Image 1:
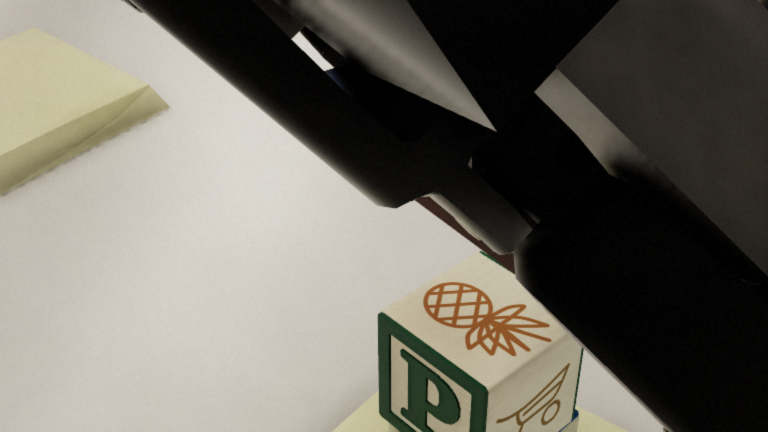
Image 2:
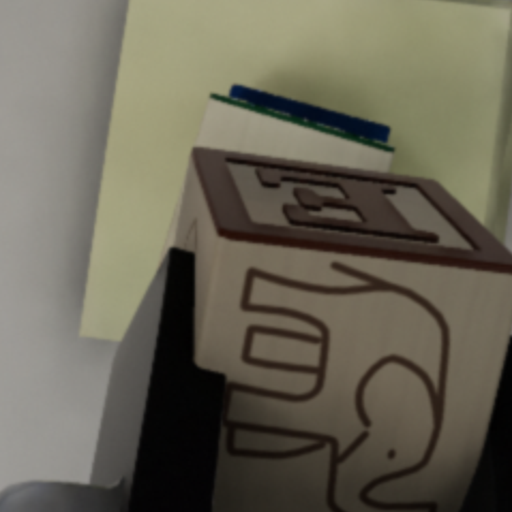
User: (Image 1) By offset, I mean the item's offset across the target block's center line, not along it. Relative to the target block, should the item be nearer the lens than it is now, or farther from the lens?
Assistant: Farther

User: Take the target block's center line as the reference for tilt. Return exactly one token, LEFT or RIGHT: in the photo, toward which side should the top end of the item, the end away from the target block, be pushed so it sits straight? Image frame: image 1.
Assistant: LEFT

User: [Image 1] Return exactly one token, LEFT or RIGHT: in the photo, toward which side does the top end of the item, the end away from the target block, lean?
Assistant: RIGHT

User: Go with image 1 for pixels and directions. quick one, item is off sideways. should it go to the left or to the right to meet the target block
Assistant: to the left

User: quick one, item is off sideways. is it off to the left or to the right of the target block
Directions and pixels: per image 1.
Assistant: to the right

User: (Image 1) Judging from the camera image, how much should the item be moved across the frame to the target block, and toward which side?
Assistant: 2.4 mm toward the left

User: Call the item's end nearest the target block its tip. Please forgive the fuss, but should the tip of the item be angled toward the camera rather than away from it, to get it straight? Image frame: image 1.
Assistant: Yes

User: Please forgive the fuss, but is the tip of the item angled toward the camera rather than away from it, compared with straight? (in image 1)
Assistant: No

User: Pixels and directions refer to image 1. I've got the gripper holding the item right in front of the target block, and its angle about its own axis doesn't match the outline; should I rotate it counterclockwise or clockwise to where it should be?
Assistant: Rotate it 7° clockwise.

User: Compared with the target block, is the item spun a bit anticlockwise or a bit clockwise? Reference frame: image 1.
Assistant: anticlockwise
